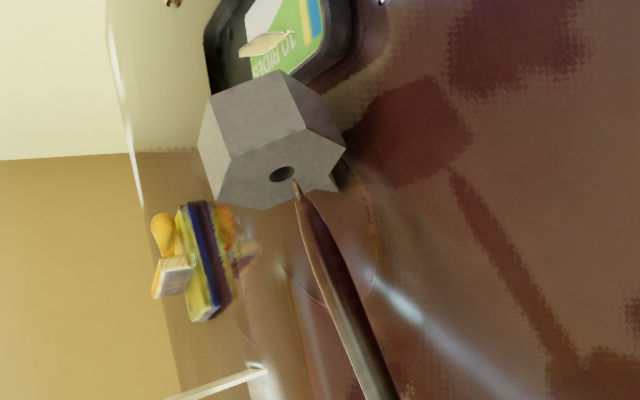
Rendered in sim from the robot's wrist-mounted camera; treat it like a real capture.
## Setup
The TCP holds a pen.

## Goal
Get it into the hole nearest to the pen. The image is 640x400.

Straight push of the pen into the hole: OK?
No. Shift the pen 3.2 mm left and 7.9 mm farther from the camera. Then push it straight in.
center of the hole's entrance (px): (282, 174)
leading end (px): (293, 179)
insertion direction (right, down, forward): [-0.37, -0.84, 0.40]
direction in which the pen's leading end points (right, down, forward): [-0.36, -0.84, 0.40]
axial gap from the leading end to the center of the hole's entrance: 8.0 mm
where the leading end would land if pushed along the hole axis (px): (285, 161)
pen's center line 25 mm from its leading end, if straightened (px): (320, 242)
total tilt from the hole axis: 1°
